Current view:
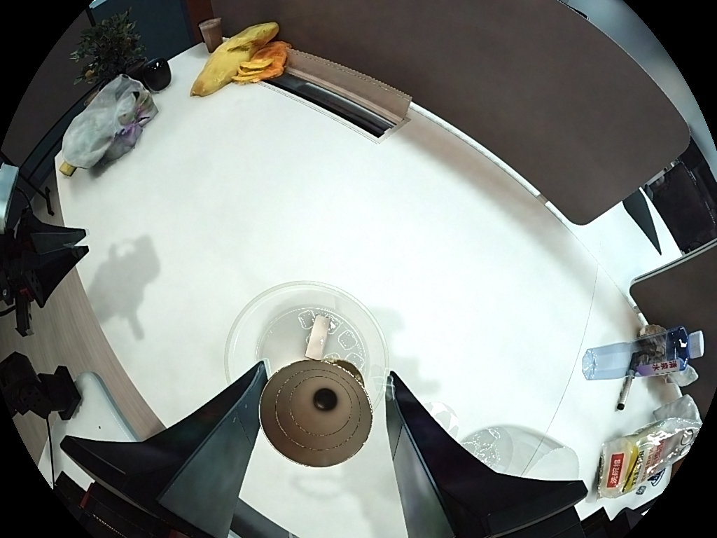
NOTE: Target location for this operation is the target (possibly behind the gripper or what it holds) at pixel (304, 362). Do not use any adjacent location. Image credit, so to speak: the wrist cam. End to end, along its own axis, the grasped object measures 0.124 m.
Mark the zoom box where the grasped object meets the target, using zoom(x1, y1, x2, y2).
zoom(190, 138, 590, 538)
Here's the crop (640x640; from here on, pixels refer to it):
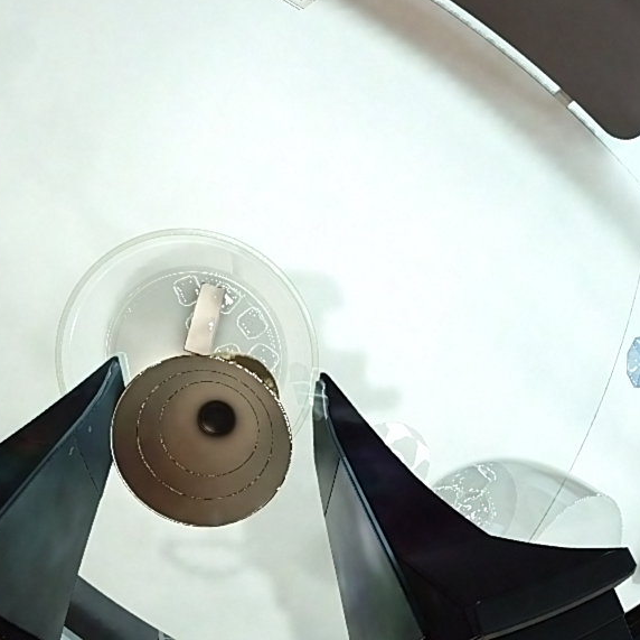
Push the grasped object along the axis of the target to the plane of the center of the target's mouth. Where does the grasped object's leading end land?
(229, 397)
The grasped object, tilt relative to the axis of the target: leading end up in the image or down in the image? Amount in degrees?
Down, 1°
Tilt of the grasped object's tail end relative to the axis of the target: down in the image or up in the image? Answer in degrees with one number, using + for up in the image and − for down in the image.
1
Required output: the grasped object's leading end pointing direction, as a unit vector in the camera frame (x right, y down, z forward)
[-0.04, 0.36, 0.93]
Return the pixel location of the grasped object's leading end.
(229, 399)
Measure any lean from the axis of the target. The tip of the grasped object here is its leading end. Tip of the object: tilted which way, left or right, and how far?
4° to the right
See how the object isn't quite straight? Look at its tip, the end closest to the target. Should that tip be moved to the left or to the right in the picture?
Left
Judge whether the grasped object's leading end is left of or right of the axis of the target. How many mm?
Right, 26 mm
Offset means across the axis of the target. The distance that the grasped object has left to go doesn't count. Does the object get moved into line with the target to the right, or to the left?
left
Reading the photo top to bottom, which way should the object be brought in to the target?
Toward the top
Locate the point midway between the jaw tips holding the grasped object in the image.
(205, 383)
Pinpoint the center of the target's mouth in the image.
(182, 359)
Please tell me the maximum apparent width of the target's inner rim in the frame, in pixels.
254 px
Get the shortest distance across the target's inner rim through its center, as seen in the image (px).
246 px
